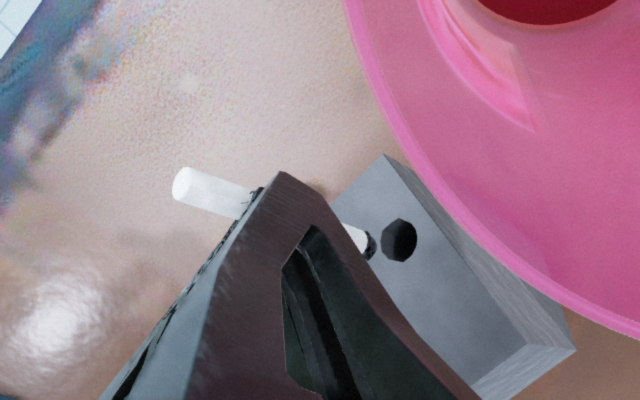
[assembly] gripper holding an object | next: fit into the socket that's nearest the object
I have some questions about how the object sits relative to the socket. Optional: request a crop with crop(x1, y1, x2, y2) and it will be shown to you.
crop(320, 170, 470, 320)
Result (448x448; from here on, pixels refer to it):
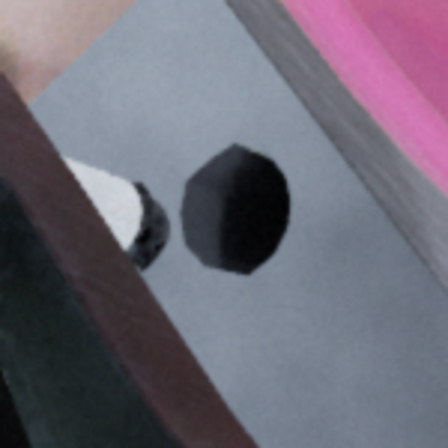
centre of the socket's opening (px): (237, 209)
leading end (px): (158, 236)
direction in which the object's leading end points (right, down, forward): [0.74, 0.28, 0.61]
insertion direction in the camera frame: [0.57, 0.23, 0.79]
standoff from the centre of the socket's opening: 16.0 mm
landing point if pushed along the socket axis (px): (252, 266)
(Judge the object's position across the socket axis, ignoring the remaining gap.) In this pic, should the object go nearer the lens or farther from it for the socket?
Farther
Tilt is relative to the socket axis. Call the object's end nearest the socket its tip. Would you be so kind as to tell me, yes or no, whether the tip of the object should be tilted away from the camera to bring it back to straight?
Yes
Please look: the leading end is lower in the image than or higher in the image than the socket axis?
lower
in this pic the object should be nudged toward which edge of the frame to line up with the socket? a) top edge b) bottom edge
a
